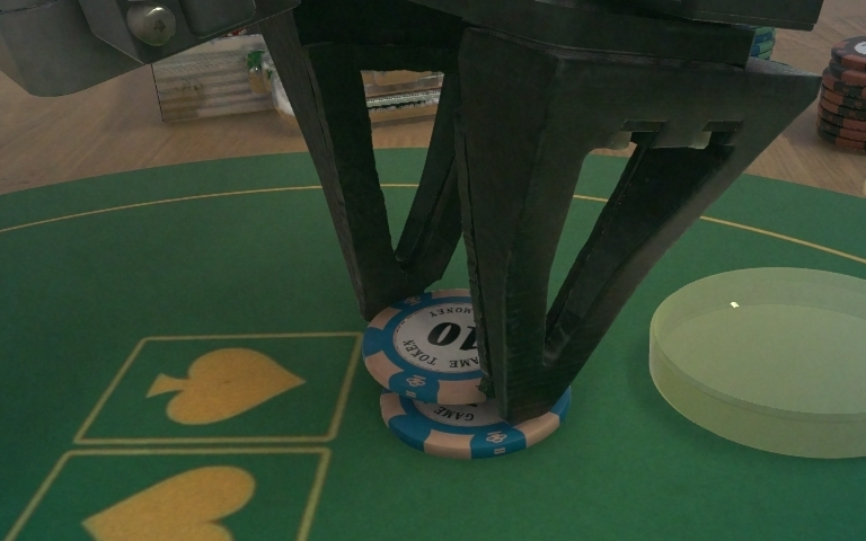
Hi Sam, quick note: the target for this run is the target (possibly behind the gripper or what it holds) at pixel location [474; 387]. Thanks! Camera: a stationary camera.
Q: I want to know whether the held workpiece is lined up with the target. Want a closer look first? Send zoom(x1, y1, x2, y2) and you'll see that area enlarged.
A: zoom(320, 100, 730, 510)
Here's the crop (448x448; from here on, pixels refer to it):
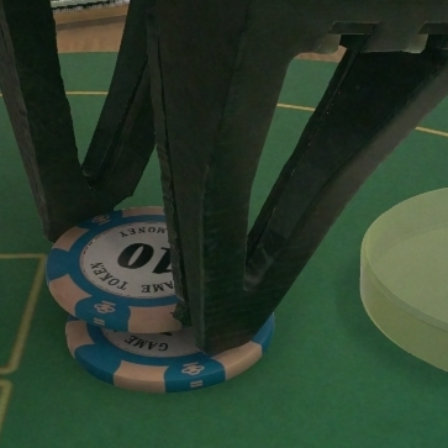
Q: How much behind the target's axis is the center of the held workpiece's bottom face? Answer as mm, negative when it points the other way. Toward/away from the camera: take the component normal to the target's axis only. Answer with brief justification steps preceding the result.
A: Bottom at x=148, y=271, target at x=169, y=314
Gap along the axis ≈ 5.3 mm
Pushed straight on, it lands at x=150, y=294
Its miss has a component of 21.1 px away from the viewer
Scale that way ≈ 2.84 px/mm
Offset = 21.1 / 2.84 = 7.4 mm
So: 7.4
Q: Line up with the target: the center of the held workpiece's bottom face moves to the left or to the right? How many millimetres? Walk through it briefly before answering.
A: Bottom at x=148, y=271, target at x=169, y=314
Gap along the axis ≈ 5.3 mm
Pushed straight on, it lands at x=150, y=294
Its miss has a component of 17.4 px to the left
Scale that way ≈ 5.15 px/mm
Offset = 17.4 / 5.15 = 3.4 mm
So: 3.4 mm right
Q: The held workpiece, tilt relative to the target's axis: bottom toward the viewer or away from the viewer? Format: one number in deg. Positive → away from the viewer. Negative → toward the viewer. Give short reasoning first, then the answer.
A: If it were straight, the held workpiece would be seen about 59° from end-on
It's seen about 55° from end-on
Its tail end leans 59 - 55 = 4° toward the viewer, so its bottom points away from the viewer
So: 4
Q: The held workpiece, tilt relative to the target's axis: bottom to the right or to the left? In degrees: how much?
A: 2° left
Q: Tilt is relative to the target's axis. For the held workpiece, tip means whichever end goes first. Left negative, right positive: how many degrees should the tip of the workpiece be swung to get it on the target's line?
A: 2°
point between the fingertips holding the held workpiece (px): x=142, y=280
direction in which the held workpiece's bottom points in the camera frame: [0.04, 0.86, 0.50]
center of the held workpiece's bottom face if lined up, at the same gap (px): x=167, y=291
